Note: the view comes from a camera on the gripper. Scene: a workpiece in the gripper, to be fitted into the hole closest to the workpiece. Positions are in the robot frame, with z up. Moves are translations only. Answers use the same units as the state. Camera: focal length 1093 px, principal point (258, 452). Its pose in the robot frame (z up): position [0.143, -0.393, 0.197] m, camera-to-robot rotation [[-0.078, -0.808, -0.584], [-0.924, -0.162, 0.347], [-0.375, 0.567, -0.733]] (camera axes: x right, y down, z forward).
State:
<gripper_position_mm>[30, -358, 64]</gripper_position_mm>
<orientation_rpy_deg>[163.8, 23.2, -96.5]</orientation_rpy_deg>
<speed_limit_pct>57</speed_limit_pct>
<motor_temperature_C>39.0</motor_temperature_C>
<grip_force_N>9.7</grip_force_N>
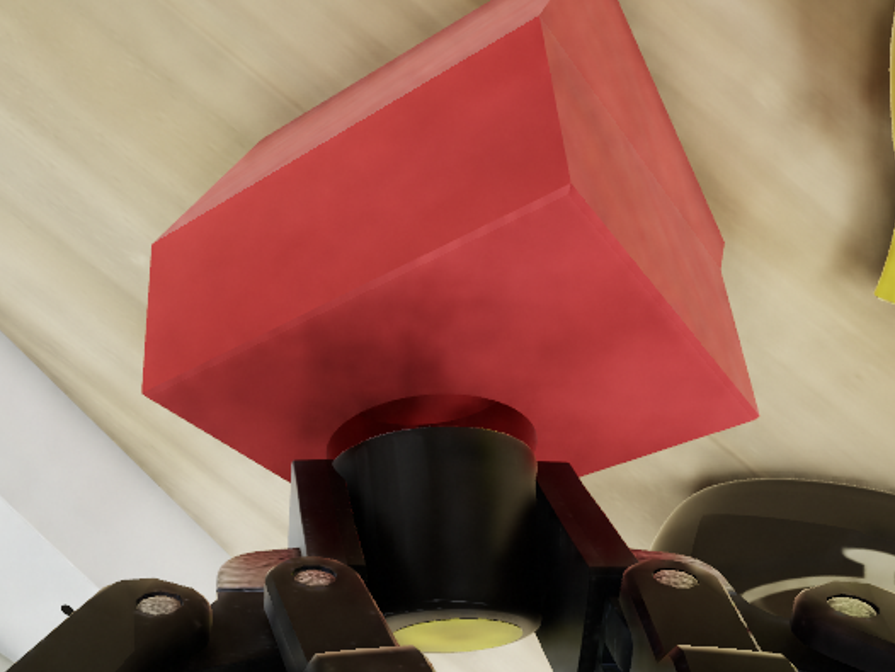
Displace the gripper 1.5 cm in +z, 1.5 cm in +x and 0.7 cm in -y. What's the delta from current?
[15, -7, 15]

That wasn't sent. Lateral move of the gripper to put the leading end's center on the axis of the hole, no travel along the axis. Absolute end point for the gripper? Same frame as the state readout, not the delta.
[22, -358, 60]
